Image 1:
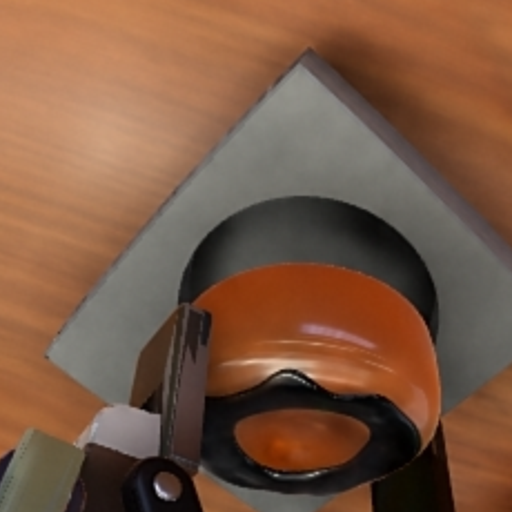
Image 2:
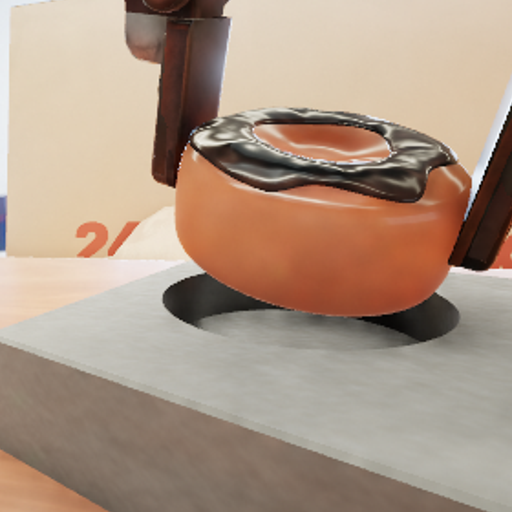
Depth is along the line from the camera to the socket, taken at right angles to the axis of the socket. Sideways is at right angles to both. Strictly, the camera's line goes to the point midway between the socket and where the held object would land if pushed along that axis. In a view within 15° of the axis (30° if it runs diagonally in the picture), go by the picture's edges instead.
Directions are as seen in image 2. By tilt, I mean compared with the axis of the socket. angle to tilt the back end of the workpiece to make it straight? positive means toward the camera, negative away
-17°

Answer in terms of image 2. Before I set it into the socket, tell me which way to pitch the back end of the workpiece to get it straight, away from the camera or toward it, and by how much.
Away from the camera by 17°

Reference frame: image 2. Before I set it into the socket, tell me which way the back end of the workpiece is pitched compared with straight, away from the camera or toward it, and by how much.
Toward the camera by 17°

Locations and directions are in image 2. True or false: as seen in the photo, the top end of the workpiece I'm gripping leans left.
False

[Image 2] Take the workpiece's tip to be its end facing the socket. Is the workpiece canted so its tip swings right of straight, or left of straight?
Left

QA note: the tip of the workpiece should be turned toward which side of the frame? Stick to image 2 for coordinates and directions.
Right
